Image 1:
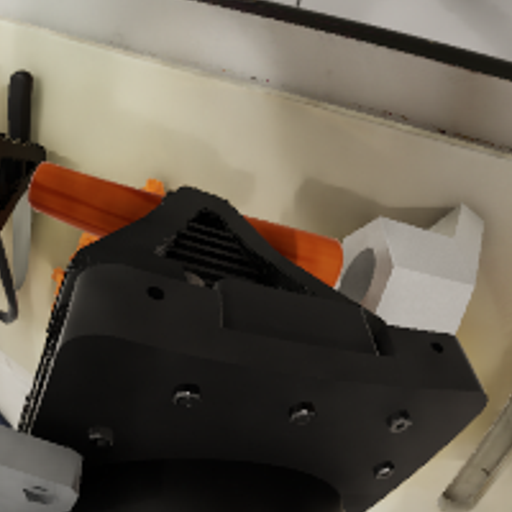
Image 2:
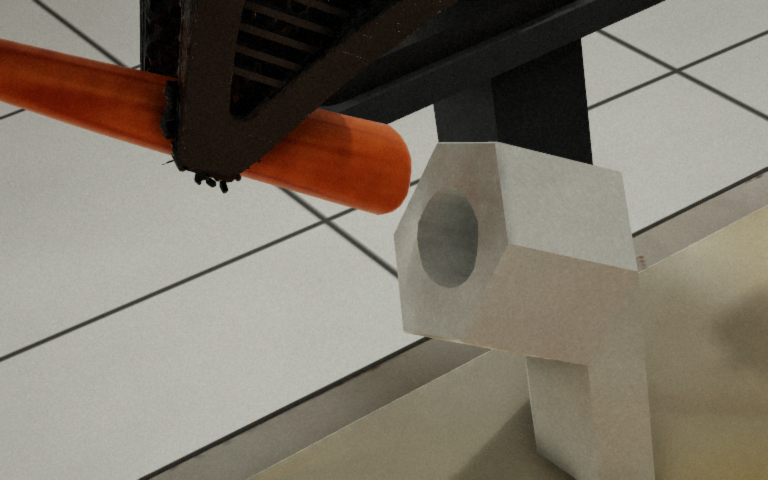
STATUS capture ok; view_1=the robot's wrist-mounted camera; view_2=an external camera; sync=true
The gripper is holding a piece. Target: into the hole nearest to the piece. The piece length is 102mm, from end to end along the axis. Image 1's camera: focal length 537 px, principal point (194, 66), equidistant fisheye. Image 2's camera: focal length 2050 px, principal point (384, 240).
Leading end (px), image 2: (393, 173)
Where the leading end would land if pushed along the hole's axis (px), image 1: (369, 288)
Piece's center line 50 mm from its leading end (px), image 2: (198, 122)
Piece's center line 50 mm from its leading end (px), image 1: (188, 237)
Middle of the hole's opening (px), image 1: (354, 283)

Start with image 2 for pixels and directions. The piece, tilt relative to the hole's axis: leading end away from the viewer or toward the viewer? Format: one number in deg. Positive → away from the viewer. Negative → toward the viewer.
0

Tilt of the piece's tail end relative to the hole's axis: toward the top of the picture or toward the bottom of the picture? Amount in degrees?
Up, 1 degree

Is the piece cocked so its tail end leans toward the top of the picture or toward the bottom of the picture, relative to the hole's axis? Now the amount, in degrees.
Up, 1 degree
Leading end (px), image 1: (329, 277)
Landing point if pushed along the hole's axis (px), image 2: (452, 186)

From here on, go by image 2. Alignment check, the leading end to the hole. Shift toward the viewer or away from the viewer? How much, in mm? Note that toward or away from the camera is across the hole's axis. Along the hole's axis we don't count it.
Toward, 3 mm
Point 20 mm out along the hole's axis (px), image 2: (373, 223)
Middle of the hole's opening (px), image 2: (448, 238)
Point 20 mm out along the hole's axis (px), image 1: (305, 271)
